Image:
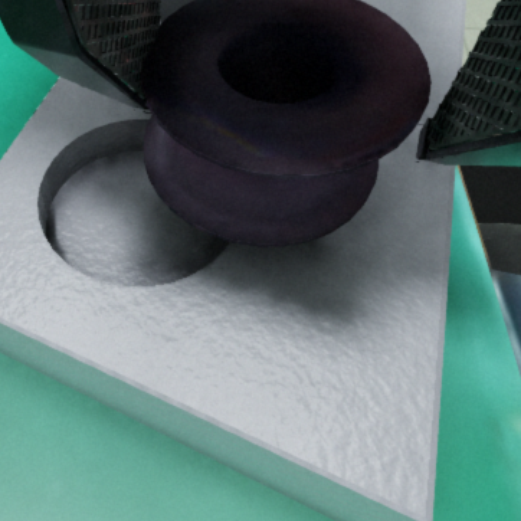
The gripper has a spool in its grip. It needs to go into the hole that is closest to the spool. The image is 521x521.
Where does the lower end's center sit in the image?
[253, 149]
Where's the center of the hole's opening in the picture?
[136, 192]
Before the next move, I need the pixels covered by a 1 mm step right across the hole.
5.6
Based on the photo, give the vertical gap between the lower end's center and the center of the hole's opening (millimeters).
12.4
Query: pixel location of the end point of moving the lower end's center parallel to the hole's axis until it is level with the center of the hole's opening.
[237, 196]
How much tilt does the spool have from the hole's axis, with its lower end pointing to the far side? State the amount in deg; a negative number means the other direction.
1
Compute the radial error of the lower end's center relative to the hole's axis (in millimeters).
17.4
